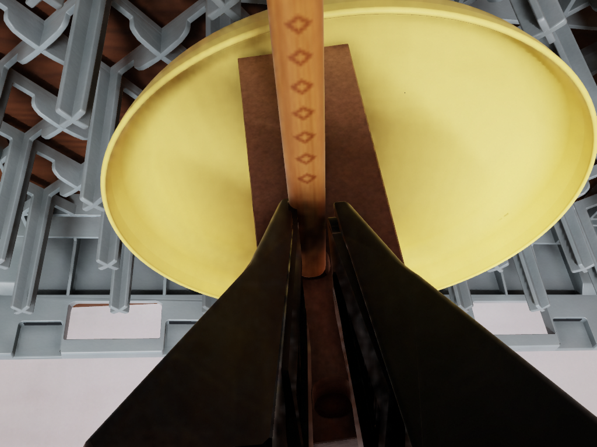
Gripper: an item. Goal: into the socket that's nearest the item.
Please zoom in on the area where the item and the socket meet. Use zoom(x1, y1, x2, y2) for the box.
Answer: zoom(240, 200, 380, 340)
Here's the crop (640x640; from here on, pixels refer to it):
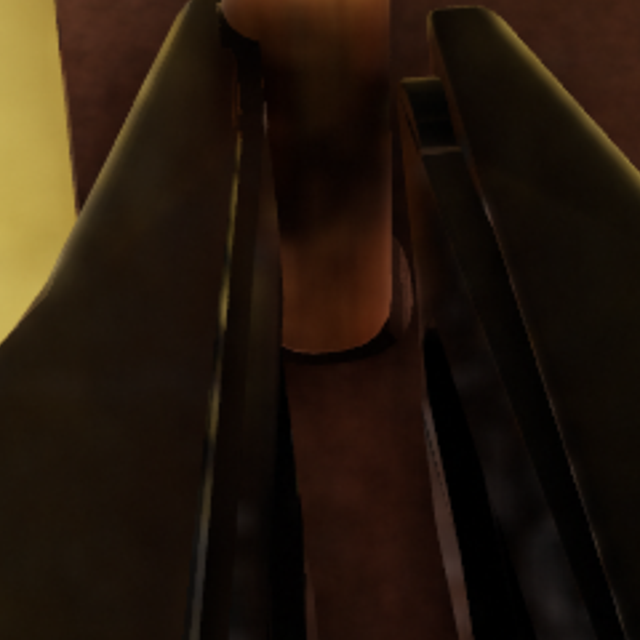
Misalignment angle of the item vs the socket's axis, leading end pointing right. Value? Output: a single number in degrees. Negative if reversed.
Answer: -0.9
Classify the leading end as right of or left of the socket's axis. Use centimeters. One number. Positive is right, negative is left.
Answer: -0.03
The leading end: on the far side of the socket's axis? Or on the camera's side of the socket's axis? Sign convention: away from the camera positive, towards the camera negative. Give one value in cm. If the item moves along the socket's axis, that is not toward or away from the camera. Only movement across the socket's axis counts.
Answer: -0.25
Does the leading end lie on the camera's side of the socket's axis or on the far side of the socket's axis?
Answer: Camera's side
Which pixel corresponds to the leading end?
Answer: (323, 302)
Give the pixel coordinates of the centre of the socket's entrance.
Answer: (327, 289)
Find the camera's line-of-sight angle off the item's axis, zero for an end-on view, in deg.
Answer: 28.8°
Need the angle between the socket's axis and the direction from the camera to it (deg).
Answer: 29.0°
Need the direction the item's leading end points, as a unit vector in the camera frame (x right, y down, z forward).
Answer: [0.05, 0.54, 0.84]
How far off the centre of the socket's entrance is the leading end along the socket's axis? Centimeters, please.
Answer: 0.31 cm
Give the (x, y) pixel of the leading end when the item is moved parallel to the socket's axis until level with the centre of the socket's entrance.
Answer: (326, 330)
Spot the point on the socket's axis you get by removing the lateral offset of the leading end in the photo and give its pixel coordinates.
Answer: (325, 261)
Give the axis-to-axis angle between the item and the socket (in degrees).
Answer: 0.9°
